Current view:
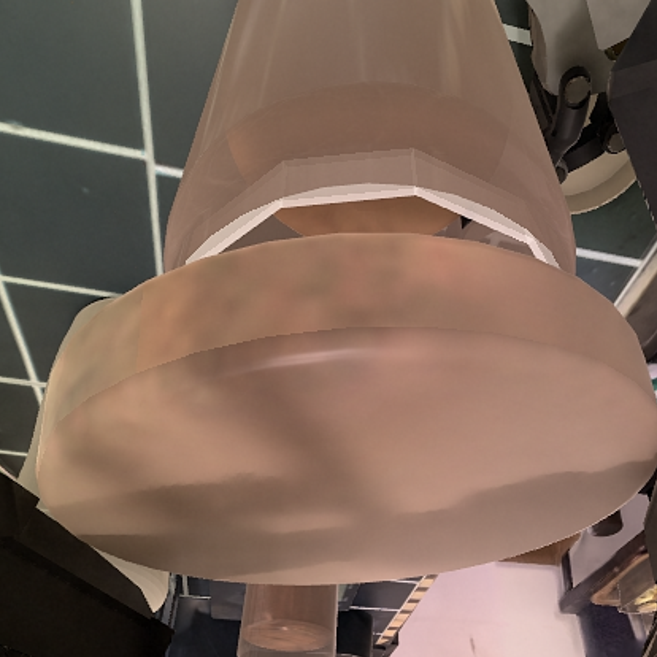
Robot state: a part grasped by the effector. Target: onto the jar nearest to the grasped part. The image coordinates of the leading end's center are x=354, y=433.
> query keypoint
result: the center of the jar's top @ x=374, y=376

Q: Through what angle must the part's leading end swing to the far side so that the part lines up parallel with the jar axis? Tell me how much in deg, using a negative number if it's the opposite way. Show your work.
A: Leading end at x=354, y=433
10 mm back along its center line: x=357, y=479
If it were straight, that would be at x=353, y=475
The difference has a component of 5.3 px to the far side
At about 2.93 px/mm, that's 5.3 / 2.93 = 1.8 mm
Its rear end leans asin(1.8 / 10) = 10° that way, so its leading end points to the near side
Final answer: 10
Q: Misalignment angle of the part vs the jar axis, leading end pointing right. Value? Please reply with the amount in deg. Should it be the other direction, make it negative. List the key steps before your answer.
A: Leading end at x=354, y=433
10 mm back along its center line: x=357, y=479
If it were straight, that would be at x=353, y=475
The difference has a component of 3.3 px right
At about 5.29 px/mm, that's 3.3 / 5.29 = 0.6 mm
Its rear end leans asin(0.6 / 10) = 3° that way, so its leading end points left
Final answer: -3
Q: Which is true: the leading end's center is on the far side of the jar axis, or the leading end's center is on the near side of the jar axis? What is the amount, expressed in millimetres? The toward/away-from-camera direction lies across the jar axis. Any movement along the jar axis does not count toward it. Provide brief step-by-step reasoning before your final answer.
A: Leading end at x=354, y=433, jar at x=374, y=376
Gap along the axis ≈ 29.2 mm
Pushed straight on, it lands at x=354, y=331
Its miss has a component of 45.3 px to the near side
Scale that way ≈ 3.05 px/mm
Offset = 45.3 / 3.05 = 14.9 mm
Final answer: Near side, 14.9 mm
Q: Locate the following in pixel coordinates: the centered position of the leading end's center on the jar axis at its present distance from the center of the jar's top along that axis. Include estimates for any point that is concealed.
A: x=376, y=474
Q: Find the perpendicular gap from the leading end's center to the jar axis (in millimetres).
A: 15.6 mm
